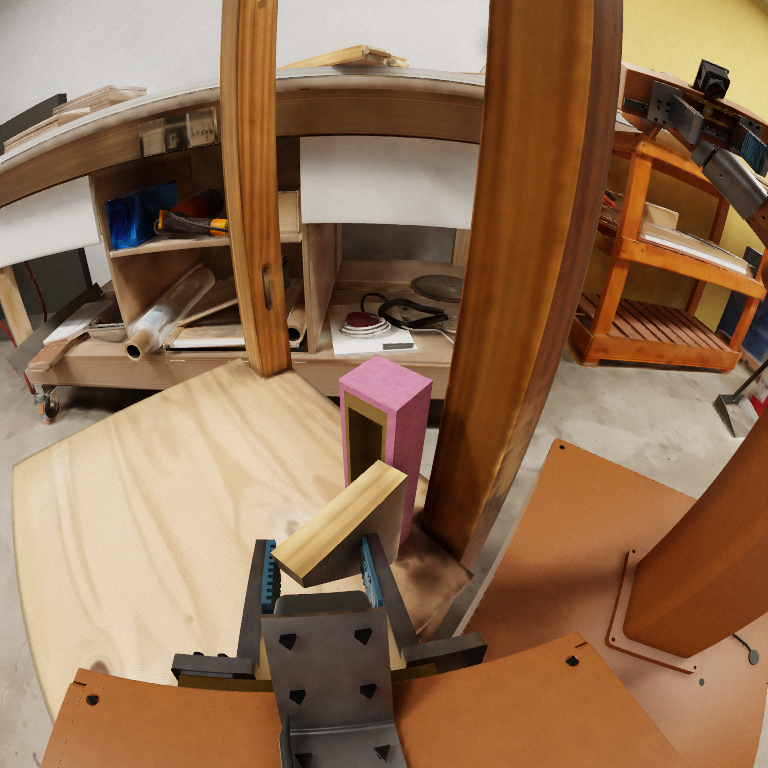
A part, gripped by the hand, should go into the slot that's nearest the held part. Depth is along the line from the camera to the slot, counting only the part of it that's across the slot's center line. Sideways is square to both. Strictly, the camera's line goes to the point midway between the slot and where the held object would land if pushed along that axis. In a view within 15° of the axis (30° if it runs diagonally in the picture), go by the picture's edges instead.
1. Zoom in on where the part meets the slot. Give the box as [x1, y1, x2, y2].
[220, 320, 520, 620]
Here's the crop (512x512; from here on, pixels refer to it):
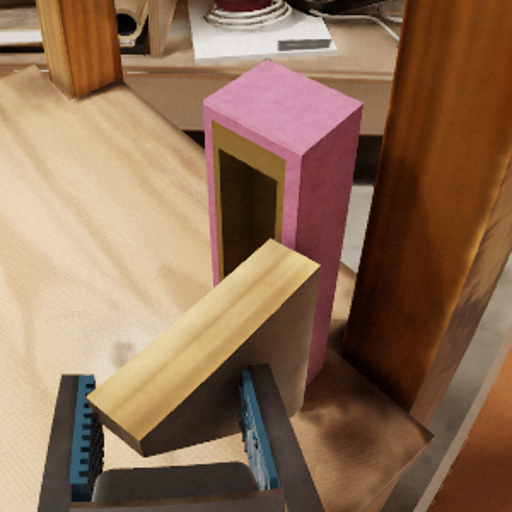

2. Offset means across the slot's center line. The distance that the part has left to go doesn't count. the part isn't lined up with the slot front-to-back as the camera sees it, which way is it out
back, away from the camera

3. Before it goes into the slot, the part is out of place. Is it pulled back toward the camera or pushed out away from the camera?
Pushed out

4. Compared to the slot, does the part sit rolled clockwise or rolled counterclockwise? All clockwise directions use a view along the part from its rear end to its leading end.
Counterclockwise

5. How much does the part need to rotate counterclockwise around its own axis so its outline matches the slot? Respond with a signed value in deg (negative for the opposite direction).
-2

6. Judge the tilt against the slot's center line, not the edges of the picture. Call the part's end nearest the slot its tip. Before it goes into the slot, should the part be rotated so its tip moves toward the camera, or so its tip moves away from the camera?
It should be rotated so its tip moves toward the camera.

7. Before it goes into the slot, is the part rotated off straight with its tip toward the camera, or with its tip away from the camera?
It's rotated with its tip away from the camera.
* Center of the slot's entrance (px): [247, 255]
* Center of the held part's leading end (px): [288, 332]
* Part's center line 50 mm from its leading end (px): [190, 431]
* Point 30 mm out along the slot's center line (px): [185, 310]
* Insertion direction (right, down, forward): [0.62, -0.45, 0.64]
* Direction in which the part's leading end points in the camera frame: [0.59, -0.40, 0.70]
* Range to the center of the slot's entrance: 21.8 cm
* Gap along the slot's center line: 6 mm
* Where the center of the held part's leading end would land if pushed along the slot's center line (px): [298, 322]
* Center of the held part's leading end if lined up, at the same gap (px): [236, 265]
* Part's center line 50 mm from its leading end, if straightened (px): [187, 432]
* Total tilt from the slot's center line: 4°
